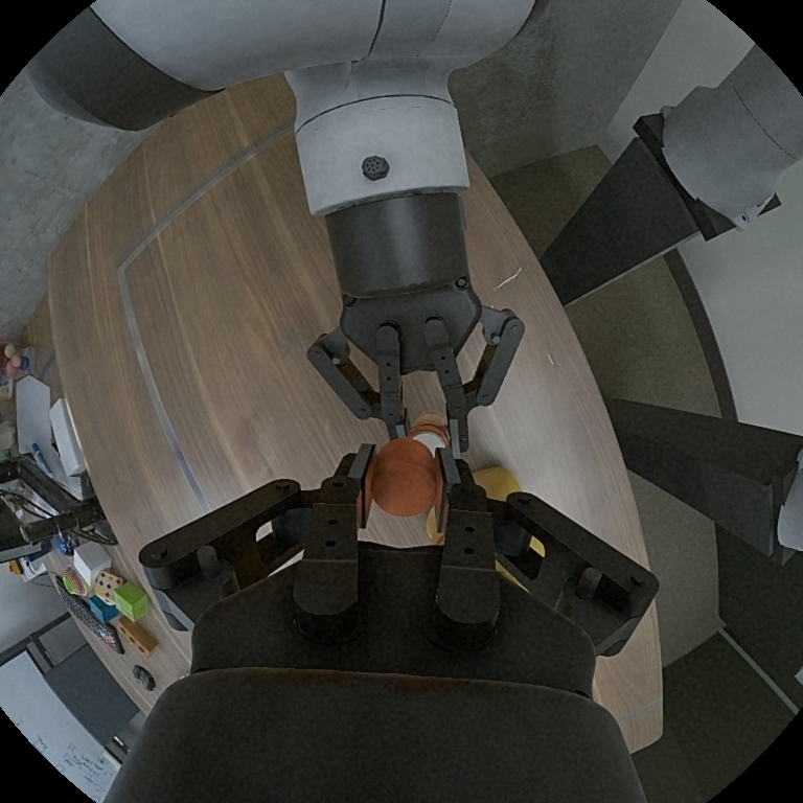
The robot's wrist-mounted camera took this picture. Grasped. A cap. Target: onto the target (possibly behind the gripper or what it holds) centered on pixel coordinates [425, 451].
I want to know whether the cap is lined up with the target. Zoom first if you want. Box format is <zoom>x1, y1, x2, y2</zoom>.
<zoom>350, 410, 460, 520</zoom>
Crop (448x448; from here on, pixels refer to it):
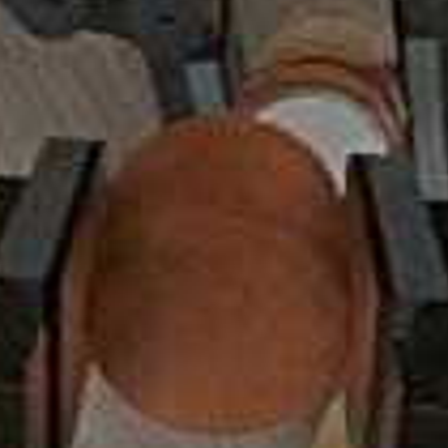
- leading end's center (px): (223, 224)
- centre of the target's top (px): (307, 170)
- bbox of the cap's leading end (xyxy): [105, 113, 343, 328]
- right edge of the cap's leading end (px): (343, 223)
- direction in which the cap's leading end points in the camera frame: [0.03, -0.26, 0.97]
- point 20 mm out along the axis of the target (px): (297, 206)
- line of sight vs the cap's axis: 25°
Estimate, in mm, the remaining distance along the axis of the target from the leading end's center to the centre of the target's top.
Unclear from nearly end-on: about 22 to 42 mm. A look from the side would settle it.
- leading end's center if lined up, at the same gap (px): (286, 244)
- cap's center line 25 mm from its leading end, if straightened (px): (192, 292)
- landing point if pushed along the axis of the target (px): (256, 154)
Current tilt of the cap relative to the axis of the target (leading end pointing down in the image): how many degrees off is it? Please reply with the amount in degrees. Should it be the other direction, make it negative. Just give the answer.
-10
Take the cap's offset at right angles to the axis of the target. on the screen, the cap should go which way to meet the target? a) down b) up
a
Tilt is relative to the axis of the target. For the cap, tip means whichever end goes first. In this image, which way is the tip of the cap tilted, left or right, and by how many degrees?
Left, 6 degrees
